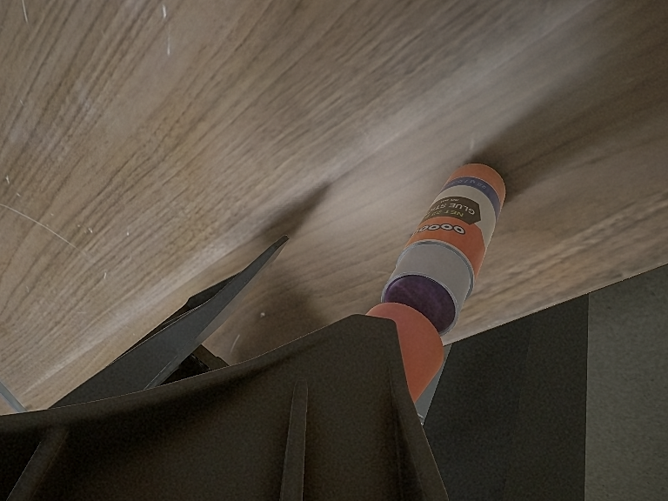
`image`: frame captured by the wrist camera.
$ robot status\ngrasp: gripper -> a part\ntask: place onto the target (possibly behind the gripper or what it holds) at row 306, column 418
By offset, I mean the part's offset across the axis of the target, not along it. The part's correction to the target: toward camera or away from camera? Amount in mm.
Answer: Toward camera, 7.8 mm.
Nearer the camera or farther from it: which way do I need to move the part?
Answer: Nearer the camera.
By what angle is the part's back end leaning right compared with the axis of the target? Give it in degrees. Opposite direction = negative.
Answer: -10
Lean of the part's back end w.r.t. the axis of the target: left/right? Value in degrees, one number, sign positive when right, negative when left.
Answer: -10
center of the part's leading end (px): (402, 341)
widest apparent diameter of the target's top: 81 px
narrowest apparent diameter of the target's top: 63 px
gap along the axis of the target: 9.2 mm
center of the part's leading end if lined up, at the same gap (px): (410, 323)
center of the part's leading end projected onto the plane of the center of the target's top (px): (410, 324)
